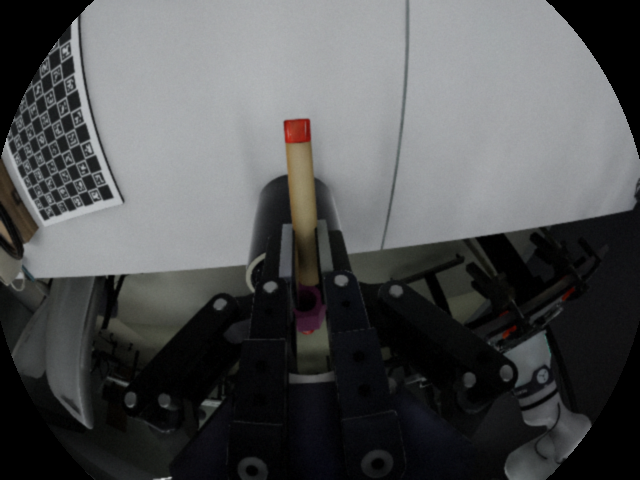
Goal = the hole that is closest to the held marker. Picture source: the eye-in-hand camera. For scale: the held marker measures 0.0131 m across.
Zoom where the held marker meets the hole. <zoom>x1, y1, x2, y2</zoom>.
<zoom>220, 190, 380, 350</zoom>
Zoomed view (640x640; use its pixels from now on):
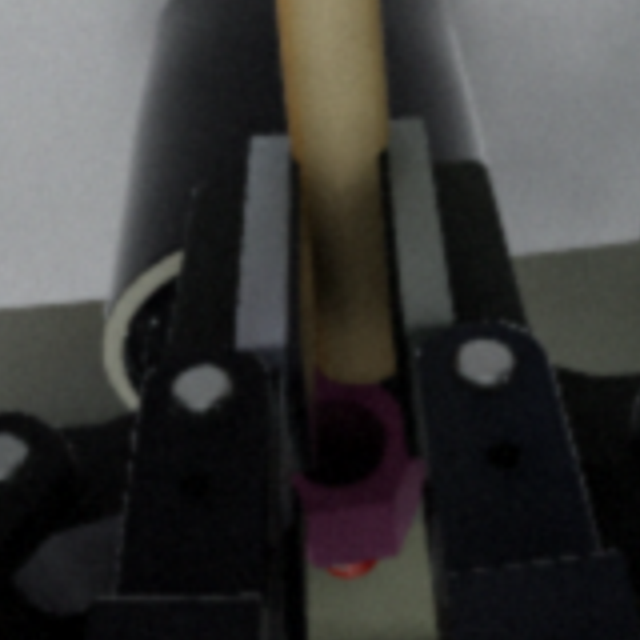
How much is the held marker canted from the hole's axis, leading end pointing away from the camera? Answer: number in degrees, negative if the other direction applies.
-13
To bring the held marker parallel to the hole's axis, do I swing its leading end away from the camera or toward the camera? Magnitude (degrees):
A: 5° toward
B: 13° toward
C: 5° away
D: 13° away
D
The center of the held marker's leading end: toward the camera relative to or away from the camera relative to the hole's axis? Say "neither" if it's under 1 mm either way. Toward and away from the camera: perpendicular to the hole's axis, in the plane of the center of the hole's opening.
Away
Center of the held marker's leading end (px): (360, 352)
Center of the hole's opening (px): (335, 441)
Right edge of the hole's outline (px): (386, 434)
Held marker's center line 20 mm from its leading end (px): (349, 236)
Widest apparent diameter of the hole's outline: 102 px
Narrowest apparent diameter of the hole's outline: 87 px
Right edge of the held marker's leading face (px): (406, 346)
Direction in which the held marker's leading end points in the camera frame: [0.05, 0.84, 0.54]
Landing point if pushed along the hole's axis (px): (365, 395)
